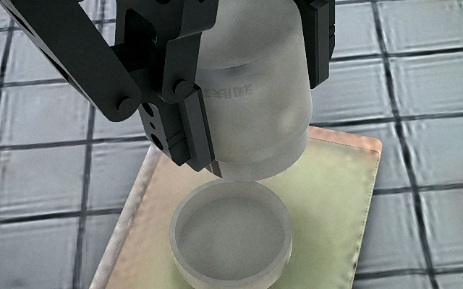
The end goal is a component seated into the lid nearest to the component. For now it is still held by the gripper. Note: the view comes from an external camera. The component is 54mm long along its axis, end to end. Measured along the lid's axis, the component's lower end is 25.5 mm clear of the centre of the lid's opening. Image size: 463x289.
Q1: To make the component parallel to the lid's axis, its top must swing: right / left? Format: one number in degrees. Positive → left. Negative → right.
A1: -5
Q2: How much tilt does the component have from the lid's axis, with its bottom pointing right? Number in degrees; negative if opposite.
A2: 5
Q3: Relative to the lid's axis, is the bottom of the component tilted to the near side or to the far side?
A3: Near side
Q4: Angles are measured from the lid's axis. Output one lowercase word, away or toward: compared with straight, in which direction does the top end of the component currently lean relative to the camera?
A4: away
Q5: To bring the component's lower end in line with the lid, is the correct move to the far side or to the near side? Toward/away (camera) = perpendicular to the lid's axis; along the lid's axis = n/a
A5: Near side
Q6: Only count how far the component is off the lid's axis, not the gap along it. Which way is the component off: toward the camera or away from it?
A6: Away from the camera, 22.6 mm.
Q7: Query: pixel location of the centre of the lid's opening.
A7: [230, 229]
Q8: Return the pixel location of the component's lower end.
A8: [251, 139]
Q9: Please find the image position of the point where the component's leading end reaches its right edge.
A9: [307, 129]
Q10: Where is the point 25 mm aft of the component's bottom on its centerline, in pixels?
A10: [240, 88]
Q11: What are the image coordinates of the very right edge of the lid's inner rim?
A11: [285, 223]
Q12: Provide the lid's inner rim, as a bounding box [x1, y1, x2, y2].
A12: [175, 182, 285, 279]
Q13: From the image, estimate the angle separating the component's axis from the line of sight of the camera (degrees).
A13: 46
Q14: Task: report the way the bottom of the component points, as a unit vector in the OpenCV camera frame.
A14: [0.17, 0.70, 0.70]
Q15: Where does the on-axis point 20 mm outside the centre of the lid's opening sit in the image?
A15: [226, 202]
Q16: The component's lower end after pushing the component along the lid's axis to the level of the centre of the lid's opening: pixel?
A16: [254, 176]
